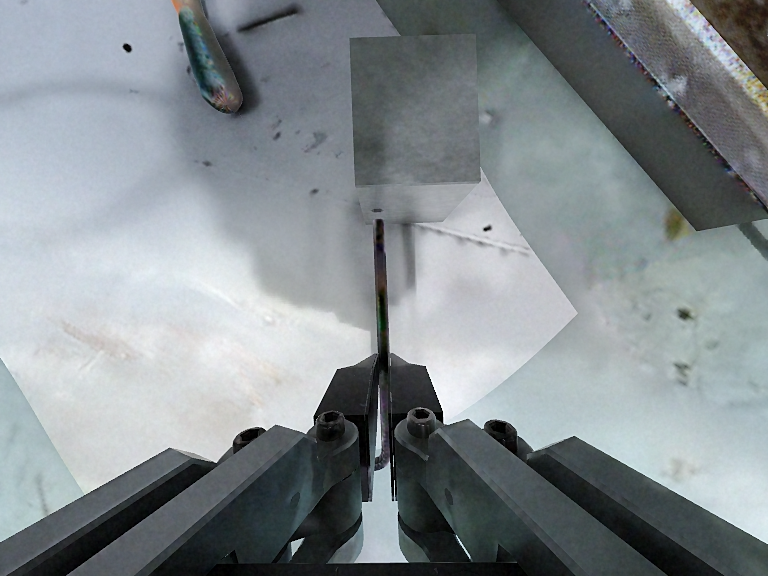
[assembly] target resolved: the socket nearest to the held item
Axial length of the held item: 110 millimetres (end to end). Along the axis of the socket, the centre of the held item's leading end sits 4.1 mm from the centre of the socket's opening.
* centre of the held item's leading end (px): (378, 220)
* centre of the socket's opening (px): (377, 210)
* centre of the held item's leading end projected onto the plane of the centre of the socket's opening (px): (378, 211)
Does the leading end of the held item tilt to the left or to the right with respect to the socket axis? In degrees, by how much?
0°
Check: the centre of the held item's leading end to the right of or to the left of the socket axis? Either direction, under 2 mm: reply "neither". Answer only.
neither
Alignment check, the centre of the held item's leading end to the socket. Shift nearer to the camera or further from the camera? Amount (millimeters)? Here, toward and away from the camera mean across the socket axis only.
2 mm nearer
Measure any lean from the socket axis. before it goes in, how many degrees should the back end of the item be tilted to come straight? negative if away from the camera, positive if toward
-4°
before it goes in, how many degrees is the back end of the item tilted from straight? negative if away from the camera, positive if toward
+4°
